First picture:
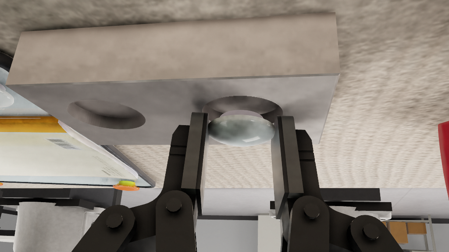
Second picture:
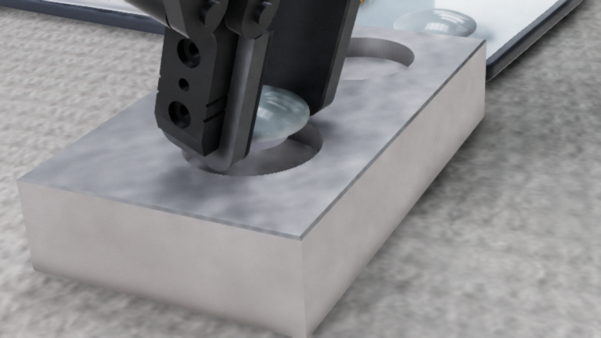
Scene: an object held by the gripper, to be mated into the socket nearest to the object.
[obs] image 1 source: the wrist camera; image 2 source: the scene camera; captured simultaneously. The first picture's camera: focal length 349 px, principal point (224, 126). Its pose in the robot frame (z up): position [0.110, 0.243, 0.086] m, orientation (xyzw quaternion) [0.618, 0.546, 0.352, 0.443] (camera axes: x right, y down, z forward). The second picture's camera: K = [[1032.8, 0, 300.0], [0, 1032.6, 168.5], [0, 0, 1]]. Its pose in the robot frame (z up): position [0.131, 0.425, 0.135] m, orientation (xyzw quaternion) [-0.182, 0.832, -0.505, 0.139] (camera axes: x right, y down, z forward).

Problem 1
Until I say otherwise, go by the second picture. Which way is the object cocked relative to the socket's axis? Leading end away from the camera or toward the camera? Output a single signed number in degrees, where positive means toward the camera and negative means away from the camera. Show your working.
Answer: If it were straight, the object would be seen about 65° from end-on
It's seen about 63° from end-on
Its rear end leans 65 - 63 = 2° toward the camera, so its leading end points away from the camera
Final answer: -2
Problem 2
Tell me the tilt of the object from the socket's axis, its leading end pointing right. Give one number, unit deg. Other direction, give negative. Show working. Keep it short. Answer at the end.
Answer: Leading end at (249, 132)
10 mm back along its center line: (248, 96)
If it were straight, that would be at (246, 95)
The difference has a component of 1.8 px right
At about 4.13 px/mm, that's 1.8 / 4.13 = 0.4 mm
Its rear end leans asin(0.4 / 10) = 2° that way, so its leading end points left
Final answer: -2
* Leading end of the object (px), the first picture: (241, 119)
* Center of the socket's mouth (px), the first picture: (242, 113)
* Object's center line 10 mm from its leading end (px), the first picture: (240, 141)
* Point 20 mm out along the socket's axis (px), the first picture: (240, 157)
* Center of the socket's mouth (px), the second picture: (252, 143)
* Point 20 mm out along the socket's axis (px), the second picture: (246, 68)
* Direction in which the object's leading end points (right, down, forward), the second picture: [0.00, 0.88, 0.48]
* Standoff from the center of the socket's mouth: 2.7 mm
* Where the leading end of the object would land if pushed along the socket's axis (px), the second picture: (250, 142)
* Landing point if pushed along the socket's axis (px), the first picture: (241, 114)
